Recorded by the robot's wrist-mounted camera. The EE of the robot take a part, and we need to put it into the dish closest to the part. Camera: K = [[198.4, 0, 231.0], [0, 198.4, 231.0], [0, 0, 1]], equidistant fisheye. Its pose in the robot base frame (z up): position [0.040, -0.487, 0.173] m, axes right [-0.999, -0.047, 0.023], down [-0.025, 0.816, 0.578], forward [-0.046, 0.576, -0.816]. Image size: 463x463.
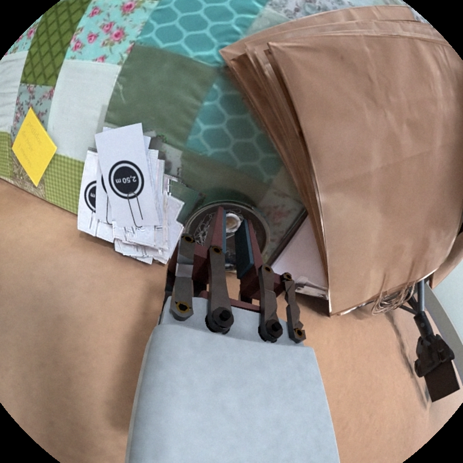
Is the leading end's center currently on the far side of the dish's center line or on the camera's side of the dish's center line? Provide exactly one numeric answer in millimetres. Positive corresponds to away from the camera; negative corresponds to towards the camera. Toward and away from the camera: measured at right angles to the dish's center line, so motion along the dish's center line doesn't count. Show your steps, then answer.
Leading end at (229, 222), dish at (226, 241)
Gap along the axis ≈ 3.2 mm
Pushed straight in, it lands at (229, 220)
Its miss has a component of 20.6 px towards the camera
Scale that way ≈ 0.82 px/mm
Offset = 20.6 / 0.82 = 25.1 mm
Answer: -25.1

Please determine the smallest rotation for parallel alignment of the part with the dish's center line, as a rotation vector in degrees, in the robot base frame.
[-1, 0, 0]

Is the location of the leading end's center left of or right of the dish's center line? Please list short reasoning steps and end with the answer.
Leading end at (229, 222), dish at (226, 241)
Gap along the axis ≈ 3.2 mm
Pushed straight in, it lands at (229, 220)
Its miss has a component of 3.4 px right
Scale that way ≈ 1.01 px/mm
Offset = 3.4 / 1.01 = 3.4 mm
Answer: Right

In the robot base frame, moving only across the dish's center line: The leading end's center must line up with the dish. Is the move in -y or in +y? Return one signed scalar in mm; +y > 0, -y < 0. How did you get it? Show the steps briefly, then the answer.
Move right ≈ -3.4 mm, along [-1.00, -0.05, 0.00]
Move away from the camera ≈ 25.0 mm, along [-0.05, 1.00, 0.00]
y: -3.4 × -0.05 + 25.0 × 1.0 = 25.2 mm
Answer: 25.2

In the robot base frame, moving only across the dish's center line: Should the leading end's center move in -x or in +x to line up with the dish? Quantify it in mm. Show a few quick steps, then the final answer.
Move right ≈ -3.4 mm, along [-1.00, -0.05, 0.00]
Move away from the camera ≈ 25.0 mm, along [-0.05, 1.00, 0.00]
x: -3.4 × -1.0 + 25.0 × -0.05 = 2.2 mm
Answer: 2.2 mm +x

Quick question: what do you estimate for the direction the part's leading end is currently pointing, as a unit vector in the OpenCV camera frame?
[-0.02, -0.56, 0.83]

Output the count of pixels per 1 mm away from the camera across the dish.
0.8

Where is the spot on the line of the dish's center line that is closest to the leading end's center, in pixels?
(226, 243)
